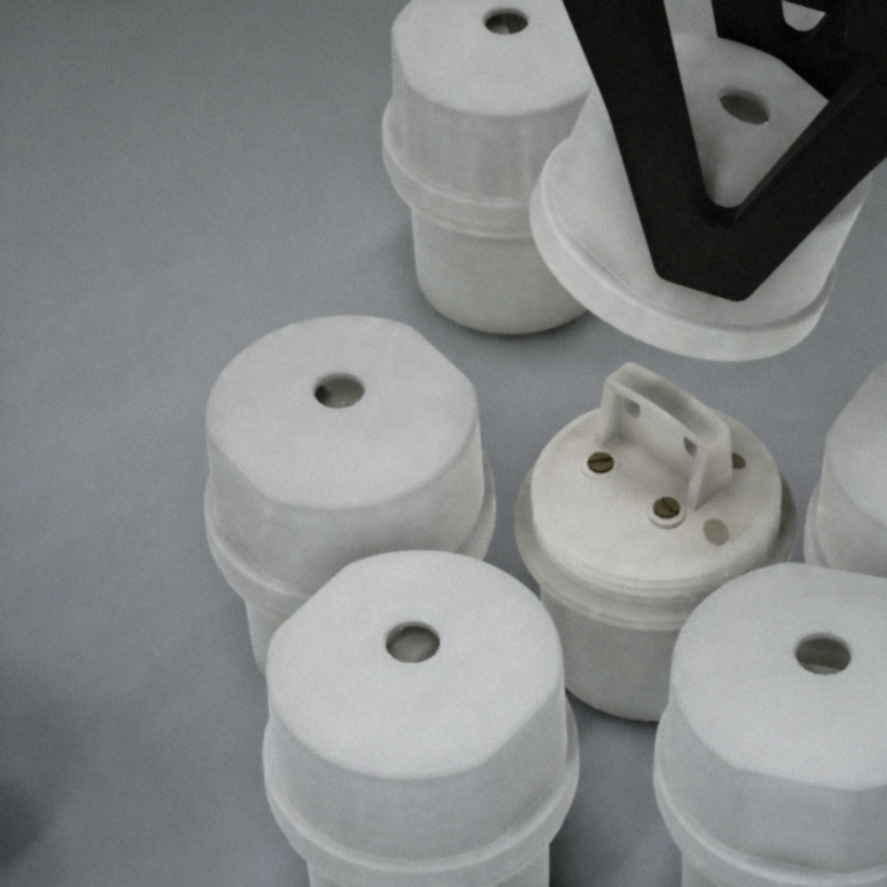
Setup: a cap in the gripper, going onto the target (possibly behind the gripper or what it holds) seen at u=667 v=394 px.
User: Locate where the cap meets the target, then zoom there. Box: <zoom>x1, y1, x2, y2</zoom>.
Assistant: <zoom>357, 40, 887, 570</zoom>
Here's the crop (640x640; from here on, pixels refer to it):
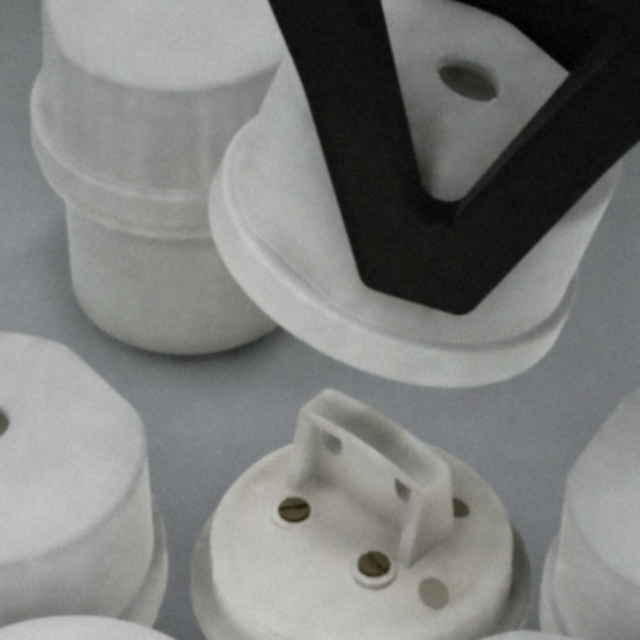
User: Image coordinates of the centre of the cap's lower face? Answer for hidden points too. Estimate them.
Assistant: (386, 254)
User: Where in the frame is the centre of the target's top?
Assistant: (374, 427)
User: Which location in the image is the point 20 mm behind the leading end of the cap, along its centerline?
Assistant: (439, 143)
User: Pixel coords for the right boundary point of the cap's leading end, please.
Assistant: (562, 305)
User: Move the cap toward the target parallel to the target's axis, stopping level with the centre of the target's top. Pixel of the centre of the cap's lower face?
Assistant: (382, 398)
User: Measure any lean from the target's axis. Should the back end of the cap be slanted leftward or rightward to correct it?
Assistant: It should be slanted leftward.
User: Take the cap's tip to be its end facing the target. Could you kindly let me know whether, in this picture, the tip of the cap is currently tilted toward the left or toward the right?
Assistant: The tip is tilted toward the left.
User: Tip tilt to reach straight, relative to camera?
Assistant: 3° away from the camera.
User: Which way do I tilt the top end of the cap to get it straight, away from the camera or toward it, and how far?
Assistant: Toward the camera, 3 degrees
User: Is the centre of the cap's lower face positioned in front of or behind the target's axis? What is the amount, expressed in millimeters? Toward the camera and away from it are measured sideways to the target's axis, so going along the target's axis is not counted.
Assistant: 5.9 mm behind
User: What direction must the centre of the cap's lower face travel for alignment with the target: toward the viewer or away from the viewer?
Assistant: toward
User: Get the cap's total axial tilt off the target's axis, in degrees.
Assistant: 19
